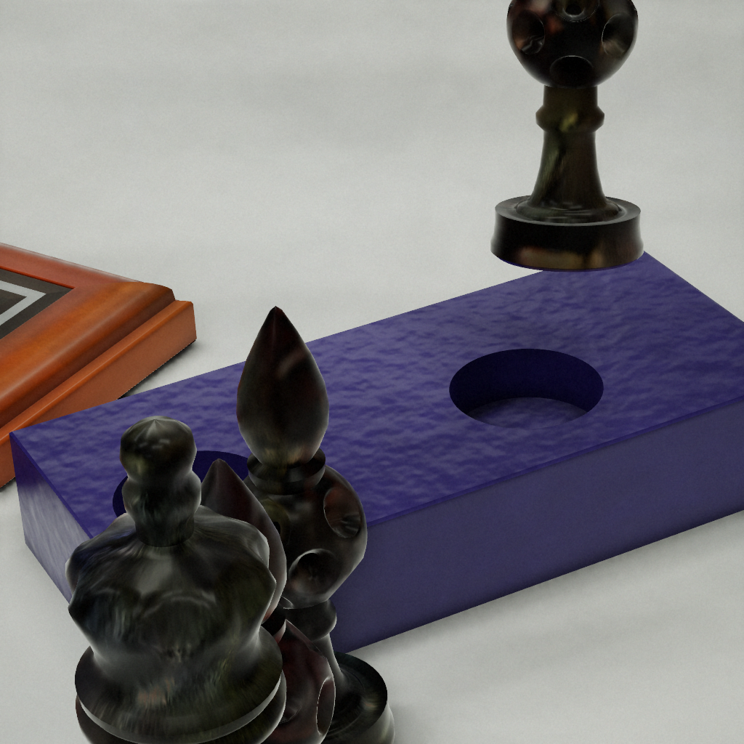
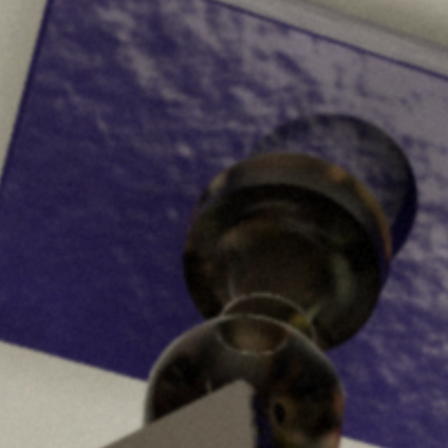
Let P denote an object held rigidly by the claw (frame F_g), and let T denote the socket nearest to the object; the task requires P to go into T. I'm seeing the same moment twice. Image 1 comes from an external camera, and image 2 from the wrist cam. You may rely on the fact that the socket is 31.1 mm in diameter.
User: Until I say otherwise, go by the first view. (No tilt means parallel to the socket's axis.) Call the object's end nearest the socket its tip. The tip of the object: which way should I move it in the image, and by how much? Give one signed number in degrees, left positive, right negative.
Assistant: -2.4°
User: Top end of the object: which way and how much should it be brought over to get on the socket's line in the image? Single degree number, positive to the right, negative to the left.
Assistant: -2.4°
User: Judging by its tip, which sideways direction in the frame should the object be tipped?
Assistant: Right
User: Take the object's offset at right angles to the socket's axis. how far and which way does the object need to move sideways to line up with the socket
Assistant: 8 mm left
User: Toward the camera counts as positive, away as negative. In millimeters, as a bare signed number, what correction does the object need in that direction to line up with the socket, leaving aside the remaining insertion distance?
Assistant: 3
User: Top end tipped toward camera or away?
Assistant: away
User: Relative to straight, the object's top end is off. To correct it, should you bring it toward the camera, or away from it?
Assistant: toward
